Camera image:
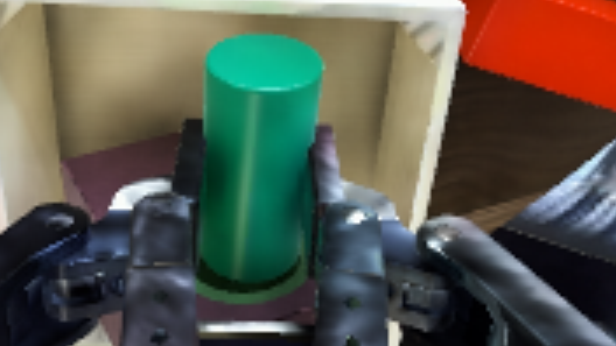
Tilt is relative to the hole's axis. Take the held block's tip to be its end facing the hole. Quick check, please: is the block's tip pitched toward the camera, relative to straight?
No
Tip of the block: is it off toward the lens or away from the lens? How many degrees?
Away from the lens, 4°
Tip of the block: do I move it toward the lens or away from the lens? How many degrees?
Toward the lens, 4°
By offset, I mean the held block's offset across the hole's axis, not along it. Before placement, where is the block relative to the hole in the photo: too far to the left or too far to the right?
It's too far to the right.
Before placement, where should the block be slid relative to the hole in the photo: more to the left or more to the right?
It should be slid more to the left.
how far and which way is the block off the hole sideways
1.9 mm right
